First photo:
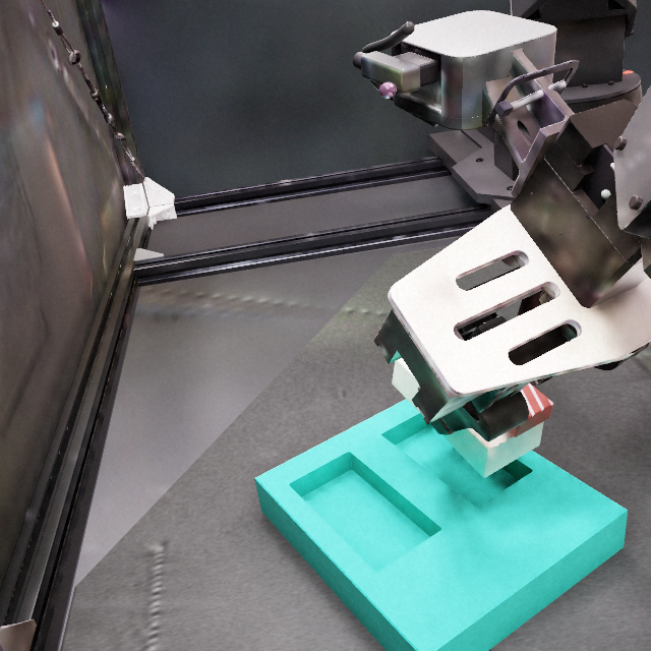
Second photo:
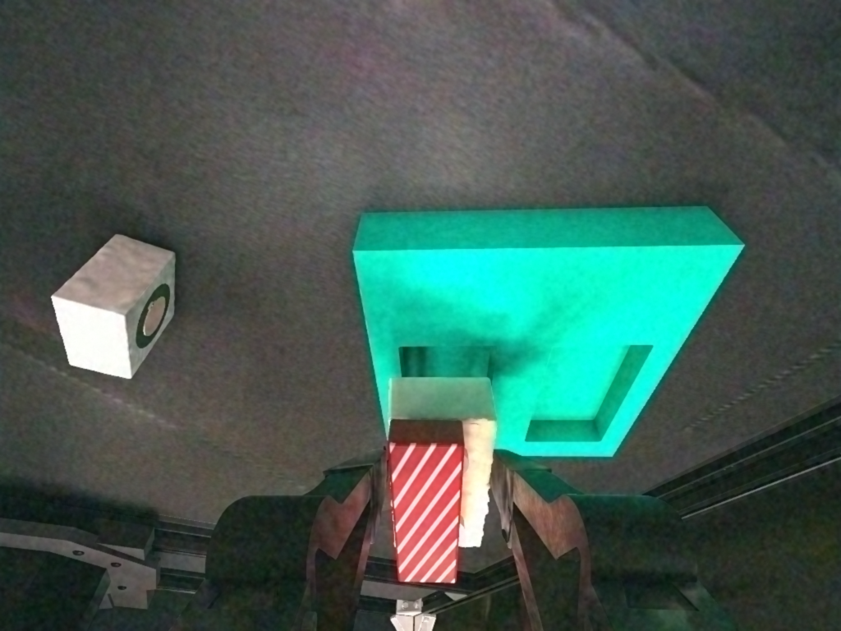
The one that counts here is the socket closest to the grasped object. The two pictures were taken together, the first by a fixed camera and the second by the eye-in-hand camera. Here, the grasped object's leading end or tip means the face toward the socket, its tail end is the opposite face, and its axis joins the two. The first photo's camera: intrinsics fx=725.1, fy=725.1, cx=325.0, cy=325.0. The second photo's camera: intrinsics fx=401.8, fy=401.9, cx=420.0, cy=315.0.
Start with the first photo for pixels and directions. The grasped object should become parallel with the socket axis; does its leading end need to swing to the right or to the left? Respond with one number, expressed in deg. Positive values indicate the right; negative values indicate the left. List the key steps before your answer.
Leading end at (462, 415)
10 mm back along its center line: (464, 401)
If it were straight, that would be at (461, 398)
The difference has a component of 3.1 px to the right
At about 2.08 px/mm, that's 3.1 / 2.08 = 1.5 mm
Its tail end leans asin(1.5 / 10) = 9° that way, so its leading end points to the left
Final answer: 9
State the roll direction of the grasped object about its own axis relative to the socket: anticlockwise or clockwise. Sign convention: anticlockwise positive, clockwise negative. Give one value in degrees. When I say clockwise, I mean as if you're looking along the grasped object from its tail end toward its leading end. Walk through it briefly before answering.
Across its leading end, its midline runs from (417, 373) to (512, 462)
Matched to the socket, that would run from (416, 373) to (513, 461)
So it's rolled about 2° clockwise
Final answer: -2
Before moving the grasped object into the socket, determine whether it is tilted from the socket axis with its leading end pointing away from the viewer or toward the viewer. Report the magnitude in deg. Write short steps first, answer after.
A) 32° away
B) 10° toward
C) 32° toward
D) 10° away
Leading end at (462, 415)
10 mm back along its center line: (464, 401)
If it were straight, that would be at (461, 398)
The difference has a component of 2.1 px toward the viewer
At about 1.21 px/mm, that's 2.1 / 1.21 = 1.7 mm
Its tail end leans asin(1.7 / 10) = 10° that way, so its leading end points away from the viewer
Final answer: D
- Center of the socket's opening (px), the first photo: (453, 451)
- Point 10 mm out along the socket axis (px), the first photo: (452, 436)
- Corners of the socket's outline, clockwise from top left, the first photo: (380, 434), (433, 405), (534, 470), (476, 507)
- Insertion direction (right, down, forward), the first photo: [0.12, 0.86, 0.49]
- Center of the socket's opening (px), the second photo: (446, 400)
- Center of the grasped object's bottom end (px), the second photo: (437, 444)
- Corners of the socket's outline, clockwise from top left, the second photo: (398, 346), (497, 345), (483, 441), (408, 441)
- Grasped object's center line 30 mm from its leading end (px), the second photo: (438, 514)
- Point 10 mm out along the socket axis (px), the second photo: (447, 420)
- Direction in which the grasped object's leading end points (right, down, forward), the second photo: [0.03, -0.51, 0.86]
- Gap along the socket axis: 22.9 mm
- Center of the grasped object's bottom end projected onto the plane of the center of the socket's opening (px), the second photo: (437, 396)
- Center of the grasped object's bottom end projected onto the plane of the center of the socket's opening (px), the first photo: (463, 451)
